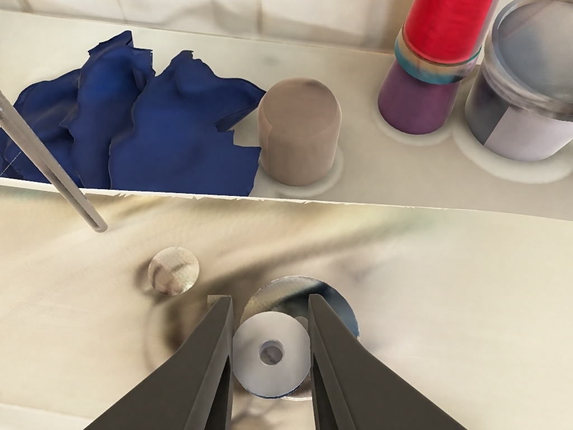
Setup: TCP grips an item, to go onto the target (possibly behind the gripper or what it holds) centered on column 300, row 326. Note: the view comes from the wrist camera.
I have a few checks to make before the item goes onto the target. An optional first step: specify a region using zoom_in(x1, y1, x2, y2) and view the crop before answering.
zoom_in(180, 260, 350, 430)
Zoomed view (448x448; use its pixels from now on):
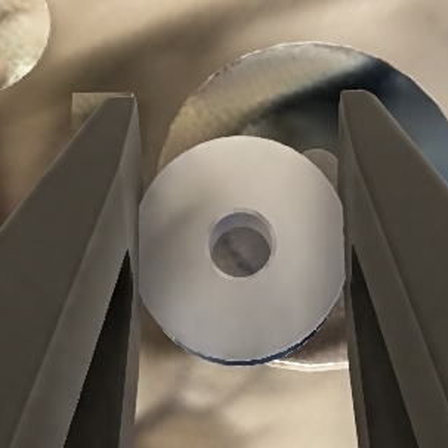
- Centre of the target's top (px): (316, 174)
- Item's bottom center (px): (241, 257)
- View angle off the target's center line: 12 degrees
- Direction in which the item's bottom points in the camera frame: [-0.02, 0.41, 0.91]
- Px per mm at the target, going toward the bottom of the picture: 9.3
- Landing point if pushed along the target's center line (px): (241, 261)
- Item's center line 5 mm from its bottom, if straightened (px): (241, 249)

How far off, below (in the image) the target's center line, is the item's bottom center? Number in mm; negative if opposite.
9.1

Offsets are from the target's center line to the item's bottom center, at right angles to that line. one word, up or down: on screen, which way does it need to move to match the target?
up

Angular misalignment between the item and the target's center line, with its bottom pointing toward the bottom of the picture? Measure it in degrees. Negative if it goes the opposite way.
0
